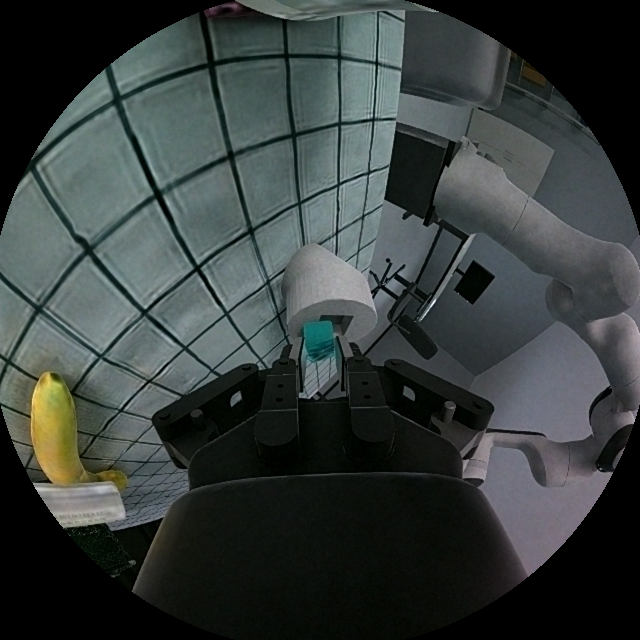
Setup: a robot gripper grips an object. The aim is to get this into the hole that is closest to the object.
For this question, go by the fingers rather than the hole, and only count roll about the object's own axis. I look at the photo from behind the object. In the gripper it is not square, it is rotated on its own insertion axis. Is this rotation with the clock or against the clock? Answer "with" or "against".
against

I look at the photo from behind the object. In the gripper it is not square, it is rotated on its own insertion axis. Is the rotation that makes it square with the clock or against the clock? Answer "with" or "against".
with

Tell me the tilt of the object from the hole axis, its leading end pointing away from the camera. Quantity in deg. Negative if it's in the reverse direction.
1

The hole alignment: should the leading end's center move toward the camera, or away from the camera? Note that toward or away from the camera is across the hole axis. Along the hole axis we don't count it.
Toward

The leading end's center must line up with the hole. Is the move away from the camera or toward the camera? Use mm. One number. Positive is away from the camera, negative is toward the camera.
-3.2

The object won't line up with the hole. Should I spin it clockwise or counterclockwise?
Spin it 16° clockwise.

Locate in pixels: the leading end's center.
[319, 331]

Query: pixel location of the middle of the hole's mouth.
[332, 327]

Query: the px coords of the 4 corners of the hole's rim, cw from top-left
[320, 314], [354, 315], [342, 337], [313, 337]

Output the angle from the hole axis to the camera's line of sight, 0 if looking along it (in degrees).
59 deg

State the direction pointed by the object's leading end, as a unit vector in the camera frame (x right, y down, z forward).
[-0.08, -0.82, 0.56]

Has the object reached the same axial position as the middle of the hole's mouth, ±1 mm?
Yes

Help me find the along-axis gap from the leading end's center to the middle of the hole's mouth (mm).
0.4 mm

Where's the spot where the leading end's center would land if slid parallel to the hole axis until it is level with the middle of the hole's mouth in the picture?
[319, 331]

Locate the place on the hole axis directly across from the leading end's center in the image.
[332, 327]

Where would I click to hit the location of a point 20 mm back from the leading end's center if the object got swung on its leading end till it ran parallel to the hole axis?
[322, 355]
